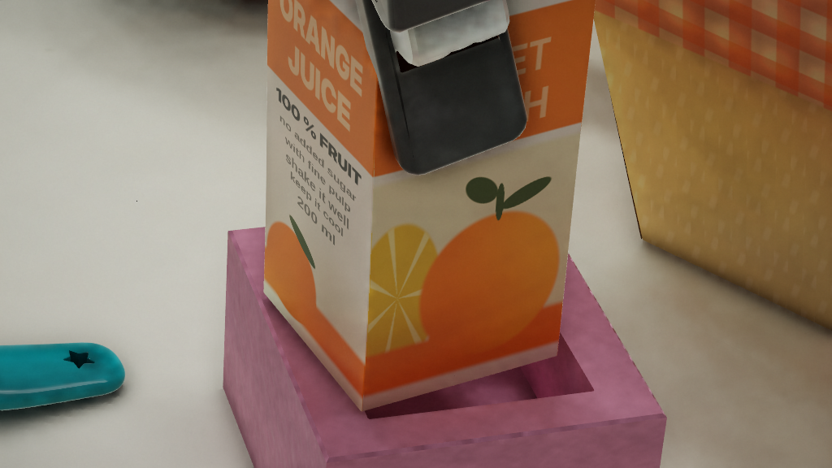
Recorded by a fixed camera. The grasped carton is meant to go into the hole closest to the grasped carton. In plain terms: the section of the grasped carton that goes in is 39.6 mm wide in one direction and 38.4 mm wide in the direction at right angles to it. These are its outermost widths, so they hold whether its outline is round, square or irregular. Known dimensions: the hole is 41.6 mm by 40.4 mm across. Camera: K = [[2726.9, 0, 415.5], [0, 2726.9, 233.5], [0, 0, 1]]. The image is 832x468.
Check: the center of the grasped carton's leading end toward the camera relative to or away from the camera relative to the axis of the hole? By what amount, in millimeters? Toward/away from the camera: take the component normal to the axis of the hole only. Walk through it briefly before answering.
Lower end at x=408, y=323, hole at x=447, y=338
Gap along the axis ≈ 1.1 mm
Pushed straight in, it lands at x=408, y=328
Its miss has a component of 6.5 px away from the camera
Scale that way ≈ 3.25 px/mm
Offset = 6.5 / 3.25 = 2.0 mm
So: Away, 2.0 mm
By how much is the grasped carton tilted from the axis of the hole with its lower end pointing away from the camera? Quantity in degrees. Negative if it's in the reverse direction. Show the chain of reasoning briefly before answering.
If it were straight, the grasped carton would be seen about 55° from end-on
It's seen about 53° from end-on
Its rear end leans 55 - 53 = 2° toward the camera, so its lower end points away from the camera
So: 2
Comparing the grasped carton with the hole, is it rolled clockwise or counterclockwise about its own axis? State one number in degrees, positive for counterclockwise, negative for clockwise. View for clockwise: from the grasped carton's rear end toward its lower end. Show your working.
Across its lower end, its midline runs from x=310, y=350 to x=503, y=297
Matched to the hole, that would run from x=302, y=337 to x=512, y=310
So it's rolled about 12° counterclockwise
So: 12
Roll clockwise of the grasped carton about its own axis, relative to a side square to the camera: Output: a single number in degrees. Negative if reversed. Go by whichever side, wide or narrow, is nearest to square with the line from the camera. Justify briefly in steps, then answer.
Across its lower end, its midline runs from x=310, y=350 to x=503, y=297
Square to the camera, that would run from x=299, y=315 to x=518, y=332
So it's rolled about 31° counterclockwise
So: -31
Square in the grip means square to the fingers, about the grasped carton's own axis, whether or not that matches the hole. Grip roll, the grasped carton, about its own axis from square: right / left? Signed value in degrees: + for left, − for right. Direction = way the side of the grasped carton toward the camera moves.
-8
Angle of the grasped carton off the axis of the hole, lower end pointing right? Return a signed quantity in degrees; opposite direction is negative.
0
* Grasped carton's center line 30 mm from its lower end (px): x=419, y=184
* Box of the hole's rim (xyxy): [306, 263, 594, 420]
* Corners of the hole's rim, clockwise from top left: x=306, y=288, x=521, y=263, x=594, y=391, x=366, y=420
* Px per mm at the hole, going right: 5.6
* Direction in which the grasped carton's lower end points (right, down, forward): [-0.06, 0.82, 0.57]
